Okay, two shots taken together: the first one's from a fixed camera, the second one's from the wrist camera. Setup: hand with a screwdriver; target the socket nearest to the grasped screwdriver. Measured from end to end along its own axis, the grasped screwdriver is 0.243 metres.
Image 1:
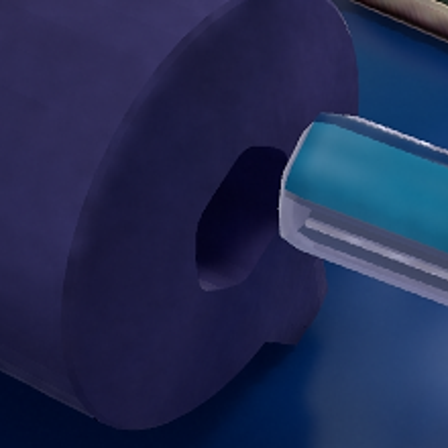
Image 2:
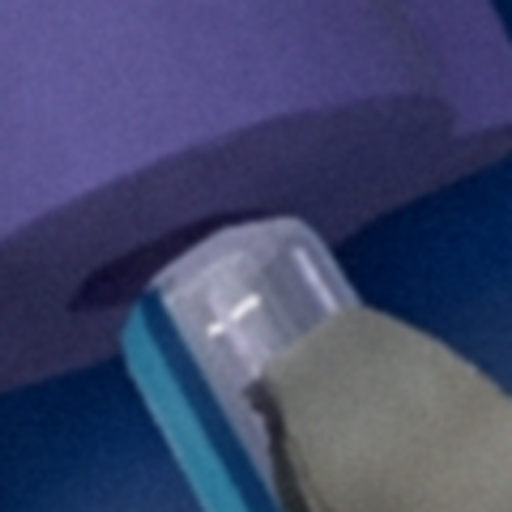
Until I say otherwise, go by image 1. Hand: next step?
Swing the screwdriver's tail end 3.4° down in the image and 8.1° towards the camera, pivoting on its leading end. Shift the screwdriver 10.0 mm down in the image and 1.9 mm towards the camera. Then slide it straight in.
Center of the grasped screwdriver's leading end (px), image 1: [297, 171]
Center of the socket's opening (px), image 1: [245, 219]
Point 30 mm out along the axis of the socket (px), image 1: [420, 298]
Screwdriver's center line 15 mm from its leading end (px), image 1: [388, 205]
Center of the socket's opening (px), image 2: [172, 260]
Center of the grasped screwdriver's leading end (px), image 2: [201, 261]
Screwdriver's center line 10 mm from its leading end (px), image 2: [250, 344]
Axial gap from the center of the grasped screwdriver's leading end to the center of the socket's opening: 3.7 mm
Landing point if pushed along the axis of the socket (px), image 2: [188, 228]
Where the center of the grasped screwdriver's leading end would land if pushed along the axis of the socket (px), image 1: [276, 162]
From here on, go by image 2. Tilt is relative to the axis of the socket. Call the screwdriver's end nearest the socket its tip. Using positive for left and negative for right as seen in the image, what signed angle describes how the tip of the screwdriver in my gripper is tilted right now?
8.4°
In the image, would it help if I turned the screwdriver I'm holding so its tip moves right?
Yes
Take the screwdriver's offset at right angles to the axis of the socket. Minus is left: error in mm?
2.9 mm
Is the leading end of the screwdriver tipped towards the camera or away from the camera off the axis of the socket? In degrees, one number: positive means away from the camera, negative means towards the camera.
+2.6
